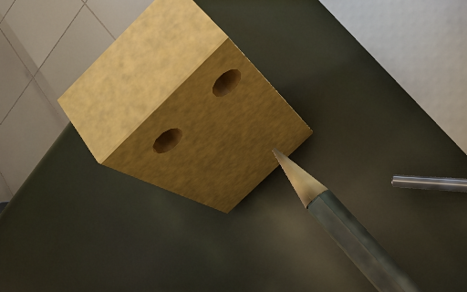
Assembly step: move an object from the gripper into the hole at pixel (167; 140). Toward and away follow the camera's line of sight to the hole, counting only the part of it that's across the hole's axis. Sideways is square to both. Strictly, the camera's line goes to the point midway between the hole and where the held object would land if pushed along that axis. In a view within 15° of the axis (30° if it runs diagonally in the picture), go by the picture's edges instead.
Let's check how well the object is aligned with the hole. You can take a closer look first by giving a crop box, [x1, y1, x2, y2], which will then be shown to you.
[130, 10, 390, 270]
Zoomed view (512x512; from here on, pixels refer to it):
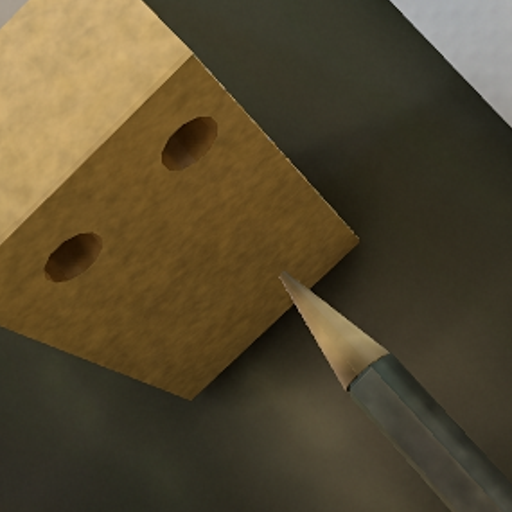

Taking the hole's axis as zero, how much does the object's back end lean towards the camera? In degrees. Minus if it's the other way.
-6

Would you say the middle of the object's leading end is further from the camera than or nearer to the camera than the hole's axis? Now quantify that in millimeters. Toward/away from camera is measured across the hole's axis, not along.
further, 12.0 mm

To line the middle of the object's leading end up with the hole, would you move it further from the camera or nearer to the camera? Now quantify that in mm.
nearer, 12.0 mm
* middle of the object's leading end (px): (282, 273)
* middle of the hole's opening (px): (73, 257)
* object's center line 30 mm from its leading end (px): (453, 463)
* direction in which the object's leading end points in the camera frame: [-0.61, -0.70, 0.37]
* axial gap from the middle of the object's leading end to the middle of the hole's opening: 13.4 mm
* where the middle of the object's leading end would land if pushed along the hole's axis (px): (218, 203)
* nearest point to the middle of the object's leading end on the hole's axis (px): (135, 338)
